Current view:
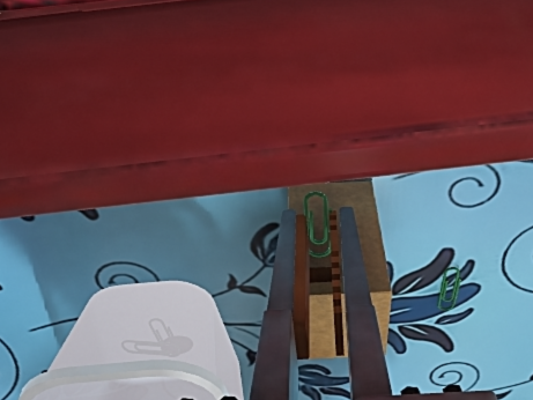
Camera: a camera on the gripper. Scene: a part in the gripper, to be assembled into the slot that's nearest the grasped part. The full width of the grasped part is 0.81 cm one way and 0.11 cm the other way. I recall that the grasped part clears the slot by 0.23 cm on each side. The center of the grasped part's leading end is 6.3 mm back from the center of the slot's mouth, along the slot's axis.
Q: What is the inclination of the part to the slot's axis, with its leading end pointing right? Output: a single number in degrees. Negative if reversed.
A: 0
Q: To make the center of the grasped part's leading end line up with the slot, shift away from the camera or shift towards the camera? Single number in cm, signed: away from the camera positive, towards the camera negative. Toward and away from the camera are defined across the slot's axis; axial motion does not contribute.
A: -0.19
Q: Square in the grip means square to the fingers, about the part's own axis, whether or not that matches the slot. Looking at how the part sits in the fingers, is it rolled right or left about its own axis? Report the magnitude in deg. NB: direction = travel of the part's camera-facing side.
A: Left, 1°
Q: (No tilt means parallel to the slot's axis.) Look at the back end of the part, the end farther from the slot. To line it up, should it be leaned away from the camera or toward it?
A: Away
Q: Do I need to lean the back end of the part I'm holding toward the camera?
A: No.
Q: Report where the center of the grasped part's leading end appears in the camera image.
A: [319, 256]
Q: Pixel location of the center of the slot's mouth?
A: [320, 274]
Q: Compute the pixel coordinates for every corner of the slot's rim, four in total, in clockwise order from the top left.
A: [300, 268], [340, 266], [341, 281], [300, 283]
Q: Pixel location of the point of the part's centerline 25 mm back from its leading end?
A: [318, 202]
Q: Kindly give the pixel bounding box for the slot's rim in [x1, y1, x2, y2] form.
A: [300, 266, 341, 283]
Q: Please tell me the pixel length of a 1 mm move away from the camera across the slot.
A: 2.6
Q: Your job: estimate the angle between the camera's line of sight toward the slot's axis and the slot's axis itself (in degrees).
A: 39°
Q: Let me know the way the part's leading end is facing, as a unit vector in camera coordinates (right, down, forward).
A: [0.01, 0.78, 0.62]
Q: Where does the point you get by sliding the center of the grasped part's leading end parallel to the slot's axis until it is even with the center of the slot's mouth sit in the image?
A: [319, 269]
